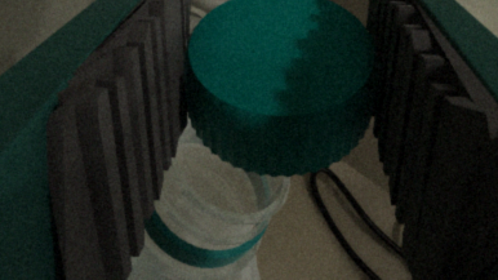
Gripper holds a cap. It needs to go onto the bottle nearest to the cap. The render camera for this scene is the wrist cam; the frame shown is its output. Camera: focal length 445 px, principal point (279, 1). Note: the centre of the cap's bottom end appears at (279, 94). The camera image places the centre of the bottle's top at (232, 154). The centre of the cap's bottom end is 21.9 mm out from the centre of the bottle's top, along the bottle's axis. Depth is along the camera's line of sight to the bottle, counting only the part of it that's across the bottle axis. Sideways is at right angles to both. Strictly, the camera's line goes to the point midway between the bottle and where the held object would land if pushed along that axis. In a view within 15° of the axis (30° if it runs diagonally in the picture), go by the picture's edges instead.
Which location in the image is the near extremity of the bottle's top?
(196, 203)

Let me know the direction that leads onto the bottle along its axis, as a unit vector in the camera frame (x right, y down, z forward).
[-0.47, 0.75, 0.47]

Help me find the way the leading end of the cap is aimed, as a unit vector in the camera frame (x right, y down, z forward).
[-0.03, 0.81, 0.59]

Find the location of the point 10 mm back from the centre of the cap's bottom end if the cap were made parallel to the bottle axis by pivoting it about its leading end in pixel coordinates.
(308, 54)

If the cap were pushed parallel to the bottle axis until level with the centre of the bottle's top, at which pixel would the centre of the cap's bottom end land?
(227, 166)

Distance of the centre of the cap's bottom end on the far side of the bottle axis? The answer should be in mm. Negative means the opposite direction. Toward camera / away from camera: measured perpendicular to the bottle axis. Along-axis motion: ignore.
-3.2

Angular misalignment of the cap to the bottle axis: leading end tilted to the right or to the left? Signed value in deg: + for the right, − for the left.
22

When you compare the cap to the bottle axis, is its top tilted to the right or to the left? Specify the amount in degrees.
Left, 22°

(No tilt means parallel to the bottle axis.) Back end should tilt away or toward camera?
away

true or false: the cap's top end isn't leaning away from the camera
true
